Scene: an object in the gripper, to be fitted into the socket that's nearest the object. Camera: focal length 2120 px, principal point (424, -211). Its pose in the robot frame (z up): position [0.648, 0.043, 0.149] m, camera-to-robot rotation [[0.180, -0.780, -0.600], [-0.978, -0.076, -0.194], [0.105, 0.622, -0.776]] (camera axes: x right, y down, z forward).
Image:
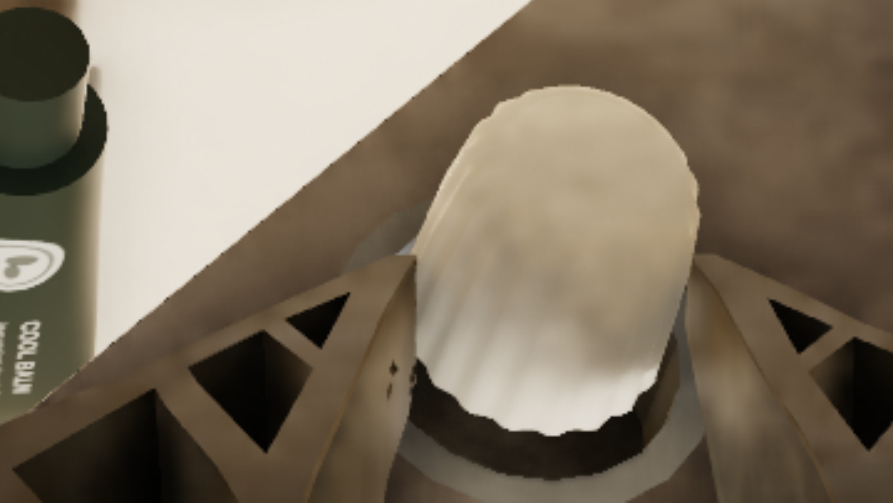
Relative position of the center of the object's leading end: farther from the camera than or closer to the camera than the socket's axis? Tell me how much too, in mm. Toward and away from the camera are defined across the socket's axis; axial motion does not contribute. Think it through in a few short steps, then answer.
Leading end at (532, 312), socket at (524, 340)
Gap along the axis ≈ 3.1 mm
Pushed straight in, it lands at (521, 346)
Its miss has a component of 7.0 px closer to the camera
Scale that way ≈ 13.67 px/mm
Offset = 7.0 / 13.67 = 0.5 mm
So: 0.5 mm closer
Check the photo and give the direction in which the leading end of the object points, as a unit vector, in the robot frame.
[-1.00, 0.00, -0.08]
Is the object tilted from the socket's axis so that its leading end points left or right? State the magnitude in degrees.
2° left
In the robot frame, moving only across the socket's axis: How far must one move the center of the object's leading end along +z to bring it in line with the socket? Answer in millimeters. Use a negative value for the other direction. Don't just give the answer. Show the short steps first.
Move right ≈ 0.1 mm, along [0.00, -0.92, 0.39]
Move farther from the camera ≈ 0.5 mm, along [0.00, -0.39, -0.92]
z: 0.1 × 0.39 + 0.5 × -0.92 = -0.4 mm
So: -0.4
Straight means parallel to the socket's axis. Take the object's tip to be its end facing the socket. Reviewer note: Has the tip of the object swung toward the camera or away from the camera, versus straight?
The tip has swung 4° away from the camera.
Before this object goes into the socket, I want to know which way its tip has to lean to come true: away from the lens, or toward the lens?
Toward the lens
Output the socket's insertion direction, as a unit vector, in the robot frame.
[-1.00, 0.00, 0.00]
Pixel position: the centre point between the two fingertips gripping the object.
(552, 292)
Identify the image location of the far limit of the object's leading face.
(566, 210)
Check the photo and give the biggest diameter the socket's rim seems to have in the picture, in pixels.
323
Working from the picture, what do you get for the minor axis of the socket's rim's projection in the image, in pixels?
251
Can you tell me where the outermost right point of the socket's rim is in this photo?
(678, 396)
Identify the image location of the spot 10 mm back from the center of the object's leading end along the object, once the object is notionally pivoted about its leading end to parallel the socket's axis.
(571, 195)
